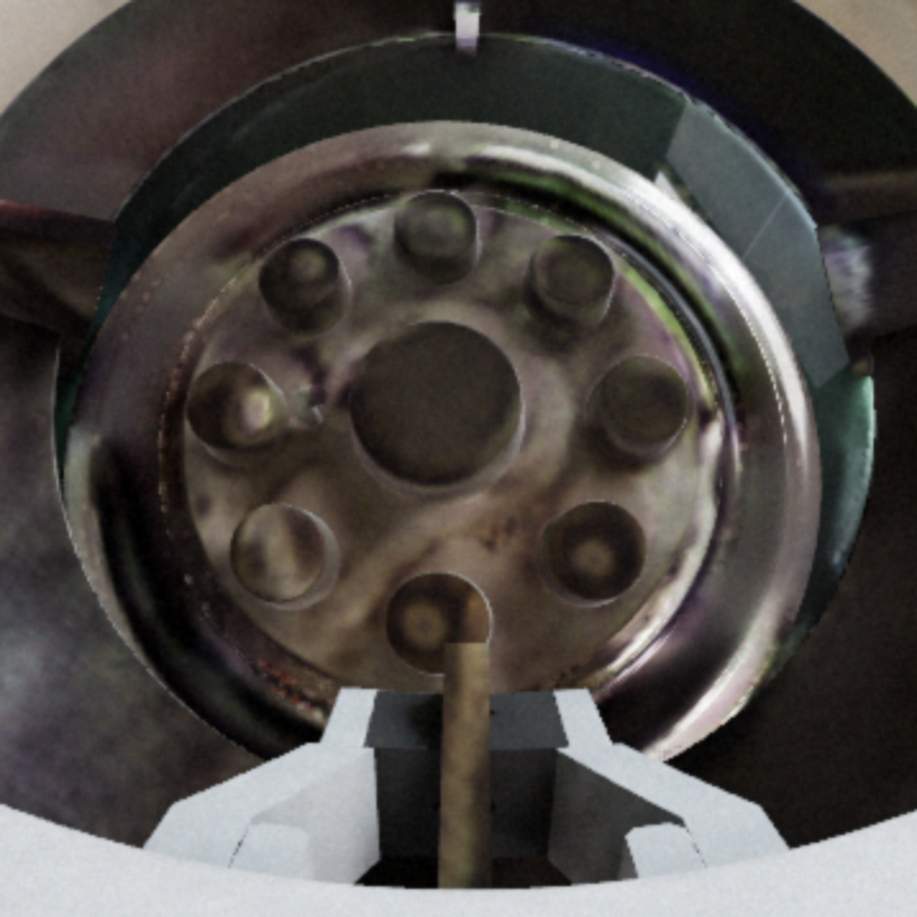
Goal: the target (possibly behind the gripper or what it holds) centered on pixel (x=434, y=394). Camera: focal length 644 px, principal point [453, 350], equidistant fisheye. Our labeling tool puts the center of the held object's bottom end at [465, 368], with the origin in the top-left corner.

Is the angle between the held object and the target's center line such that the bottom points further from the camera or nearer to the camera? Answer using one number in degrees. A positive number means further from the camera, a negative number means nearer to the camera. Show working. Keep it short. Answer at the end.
If it were straight, the held object would be seen about 23° from end-on
It's seen about 23° from end-on
Its tail end leans 23 - 23 = 0°
=> 0
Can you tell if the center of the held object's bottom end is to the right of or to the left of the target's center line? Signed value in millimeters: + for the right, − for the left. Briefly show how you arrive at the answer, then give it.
Bottom at [465, 368], target at [434, 394]
Gap along the axis ≈ 10.1 mm
Pushed straight on, it lands at [464, 384]
Its miss has a component of 30.2 px to the right
Scale that way ≈ 4.22 px/mm
Offset = 30.2 / 4.22 = 7.2 mm
=> +7.2
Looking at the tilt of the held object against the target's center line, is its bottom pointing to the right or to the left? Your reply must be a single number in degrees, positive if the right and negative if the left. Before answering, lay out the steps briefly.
Bottom at [465, 368]
50 mm back along its center line: [468, 242]
If it were straight, that would be at [470, 240]
The difference has a component of 2.7 px to the left
At about 6.48 px/mm, that's 2.7 / 6.48 = 0.4 mm
Its tail end leans asin(0.4 / 50) = 0° that way
=> 0
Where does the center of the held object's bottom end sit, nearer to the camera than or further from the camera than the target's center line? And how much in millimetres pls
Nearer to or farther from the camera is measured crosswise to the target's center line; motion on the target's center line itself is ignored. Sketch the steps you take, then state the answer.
Bottom at [465, 368], target at [434, 394]
Gap along the axis ≈ 10.1 mm
Pushed straight on, it lands at [464, 384]
Its miss has a component of 9.1 px further from the camera
Scale that way ≈ 3.93 px/mm
Offset = 9.1 / 3.93 = 2.3 mm
=> Further, 2.3 mm
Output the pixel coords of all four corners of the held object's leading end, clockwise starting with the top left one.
[32, 362], [465, 38], [895, 368], [460, 890]
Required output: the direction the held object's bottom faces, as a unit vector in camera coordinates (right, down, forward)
[0.01, 0.41, 0.91]
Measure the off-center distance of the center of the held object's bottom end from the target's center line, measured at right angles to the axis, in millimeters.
7.5 mm
